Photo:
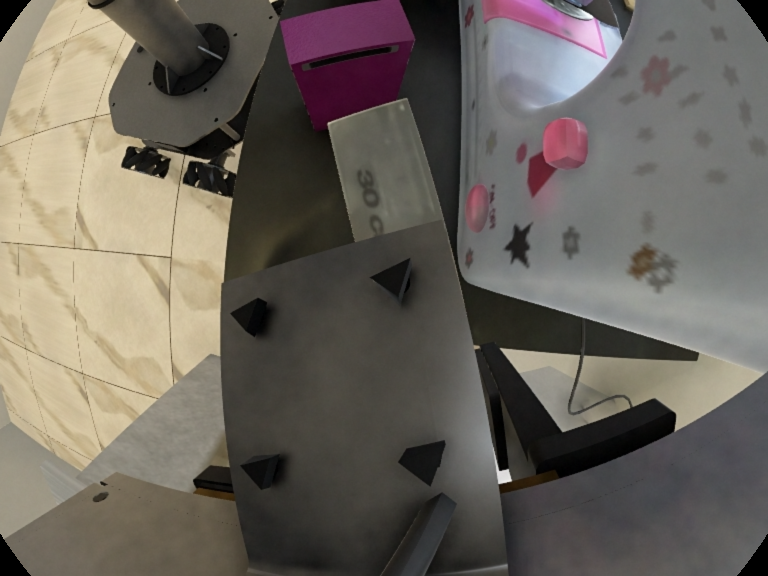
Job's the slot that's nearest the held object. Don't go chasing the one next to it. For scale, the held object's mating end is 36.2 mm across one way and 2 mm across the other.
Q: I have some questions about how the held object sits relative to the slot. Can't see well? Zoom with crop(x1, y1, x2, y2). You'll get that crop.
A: crop(220, 0, 480, 260)
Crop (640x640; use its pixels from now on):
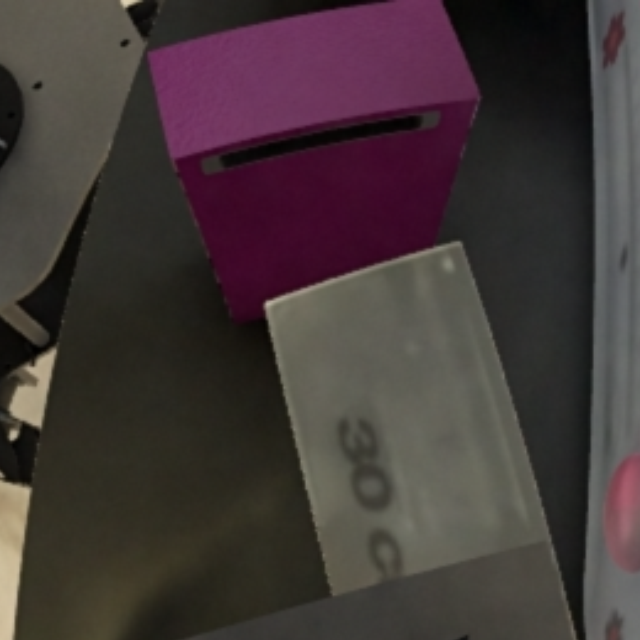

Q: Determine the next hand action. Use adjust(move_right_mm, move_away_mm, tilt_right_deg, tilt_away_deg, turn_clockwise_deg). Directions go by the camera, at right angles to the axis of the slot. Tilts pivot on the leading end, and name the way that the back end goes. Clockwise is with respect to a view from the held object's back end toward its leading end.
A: adjust(0.1, 3.9, 0, 7, 14)

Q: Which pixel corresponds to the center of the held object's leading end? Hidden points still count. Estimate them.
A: [361, 271]

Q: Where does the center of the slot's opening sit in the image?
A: [321, 138]

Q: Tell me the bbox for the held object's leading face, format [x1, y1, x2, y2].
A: [262, 238, 461, 306]

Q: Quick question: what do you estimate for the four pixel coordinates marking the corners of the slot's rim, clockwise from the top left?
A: [217, 156], [423, 113], [420, 128], [221, 169]

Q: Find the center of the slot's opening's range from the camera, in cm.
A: 16.0 cm

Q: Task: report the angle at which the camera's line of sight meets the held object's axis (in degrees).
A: 60

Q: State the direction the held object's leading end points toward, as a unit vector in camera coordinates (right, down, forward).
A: [-0.24, -0.97, -0.04]

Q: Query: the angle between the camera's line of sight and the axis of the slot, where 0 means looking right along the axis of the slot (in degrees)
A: 57

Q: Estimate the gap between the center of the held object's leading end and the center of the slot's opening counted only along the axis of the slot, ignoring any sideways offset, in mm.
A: 32.4
